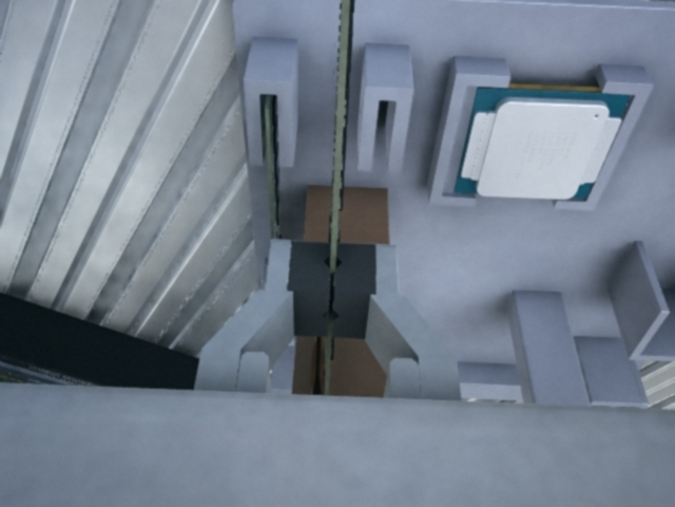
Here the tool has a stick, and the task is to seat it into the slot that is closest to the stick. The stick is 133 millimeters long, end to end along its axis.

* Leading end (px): (327, 364)
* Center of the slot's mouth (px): (317, 368)
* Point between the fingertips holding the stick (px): (332, 254)
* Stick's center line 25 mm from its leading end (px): (329, 315)
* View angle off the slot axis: 31°
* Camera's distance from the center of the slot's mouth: 21.0 cm
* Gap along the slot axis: 2.3 mm
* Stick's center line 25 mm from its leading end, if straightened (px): (330, 317)
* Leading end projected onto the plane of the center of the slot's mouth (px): (327, 368)
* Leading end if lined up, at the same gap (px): (317, 364)
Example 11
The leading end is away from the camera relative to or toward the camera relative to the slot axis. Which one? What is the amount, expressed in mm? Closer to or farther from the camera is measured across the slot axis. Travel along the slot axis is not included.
0.2 mm away
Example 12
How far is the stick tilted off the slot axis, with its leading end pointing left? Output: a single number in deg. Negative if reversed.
0
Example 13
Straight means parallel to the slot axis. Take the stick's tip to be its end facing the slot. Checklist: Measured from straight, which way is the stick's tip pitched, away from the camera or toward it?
The tip is pitched 2° toward the camera.
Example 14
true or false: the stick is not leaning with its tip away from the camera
true
